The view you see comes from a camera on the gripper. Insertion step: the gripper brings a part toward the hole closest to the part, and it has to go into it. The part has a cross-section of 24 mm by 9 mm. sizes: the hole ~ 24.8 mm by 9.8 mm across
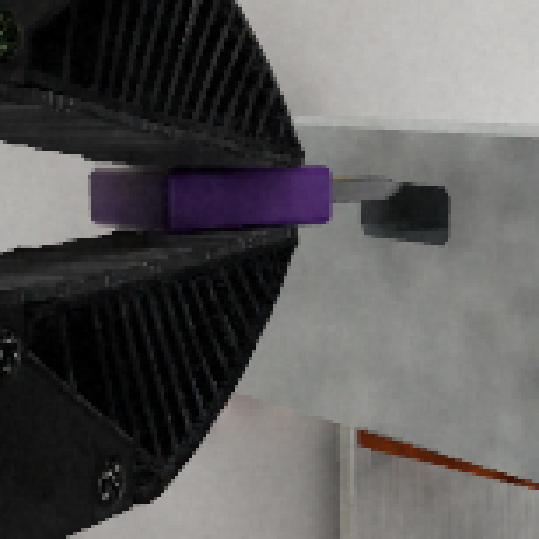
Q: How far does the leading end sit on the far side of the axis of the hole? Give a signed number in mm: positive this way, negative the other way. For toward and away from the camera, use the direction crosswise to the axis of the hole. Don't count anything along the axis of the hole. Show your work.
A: Leading end at [387, 186], hole at [403, 211]
Gap along the axis ≈ 4.9 mm
Pushed straight in, it lands at [411, 184]
Its miss has a component of 10.3 px towards the camera
Scale that way ≈ 3.63 px/mm
Offset = 10.3 / 3.63 = 2.8 mm
So: -2.8
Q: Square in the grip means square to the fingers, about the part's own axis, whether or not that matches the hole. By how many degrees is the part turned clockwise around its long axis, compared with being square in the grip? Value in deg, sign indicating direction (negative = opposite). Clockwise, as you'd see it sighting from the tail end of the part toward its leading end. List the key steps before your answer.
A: Across its leading end, its midline runs from [387, 179] to [387, 192]
Square in the fingers, that would run from [387, 179] to [388, 192]
So it's rolled about 2° clockwise
So: 2
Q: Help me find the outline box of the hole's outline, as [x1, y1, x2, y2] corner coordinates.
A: [359, 178, 449, 247]
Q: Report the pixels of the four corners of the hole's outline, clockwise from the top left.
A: [359, 178], [449, 187], [449, 247], [360, 234]
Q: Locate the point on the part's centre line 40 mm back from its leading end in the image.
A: [157, 198]
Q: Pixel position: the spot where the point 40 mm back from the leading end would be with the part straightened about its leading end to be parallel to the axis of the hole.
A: [157, 198]
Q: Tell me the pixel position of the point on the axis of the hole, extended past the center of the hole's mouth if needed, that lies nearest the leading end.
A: [379, 213]
